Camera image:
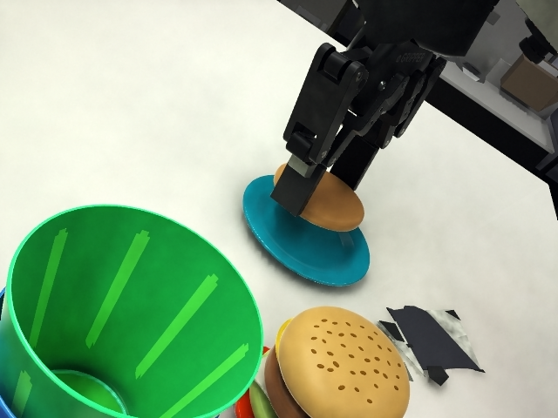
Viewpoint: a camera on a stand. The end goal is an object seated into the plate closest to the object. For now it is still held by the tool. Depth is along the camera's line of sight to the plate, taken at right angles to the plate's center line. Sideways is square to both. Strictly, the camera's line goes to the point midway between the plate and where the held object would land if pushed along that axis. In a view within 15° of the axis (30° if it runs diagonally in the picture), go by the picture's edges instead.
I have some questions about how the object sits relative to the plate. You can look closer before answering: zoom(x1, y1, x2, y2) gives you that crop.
zoom(200, 130, 440, 370)
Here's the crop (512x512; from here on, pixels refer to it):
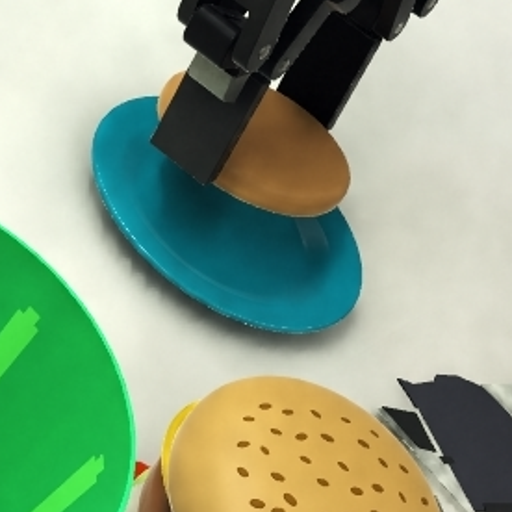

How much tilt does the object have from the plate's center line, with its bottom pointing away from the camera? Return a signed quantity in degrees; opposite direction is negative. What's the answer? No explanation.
-4

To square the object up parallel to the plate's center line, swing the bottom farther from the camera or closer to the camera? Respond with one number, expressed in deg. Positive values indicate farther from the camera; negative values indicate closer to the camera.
4

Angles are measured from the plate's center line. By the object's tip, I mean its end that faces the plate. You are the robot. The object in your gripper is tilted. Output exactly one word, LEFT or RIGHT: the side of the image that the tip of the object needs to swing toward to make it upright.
LEFT

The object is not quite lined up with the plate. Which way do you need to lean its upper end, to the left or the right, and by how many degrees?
To the right, 5°

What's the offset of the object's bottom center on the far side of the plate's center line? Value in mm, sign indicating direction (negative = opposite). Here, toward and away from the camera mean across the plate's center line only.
0.9

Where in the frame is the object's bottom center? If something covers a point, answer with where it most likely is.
[247, 152]

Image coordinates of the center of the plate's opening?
[232, 205]

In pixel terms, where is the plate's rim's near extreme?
[182, 272]

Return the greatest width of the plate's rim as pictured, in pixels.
280 px

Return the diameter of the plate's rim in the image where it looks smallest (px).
152 px

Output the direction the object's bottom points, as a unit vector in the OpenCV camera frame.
[-0.44, 0.76, 0.48]

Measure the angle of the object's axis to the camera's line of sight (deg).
64°

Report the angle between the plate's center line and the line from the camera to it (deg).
57°

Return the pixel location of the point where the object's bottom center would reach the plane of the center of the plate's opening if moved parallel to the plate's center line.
[217, 192]
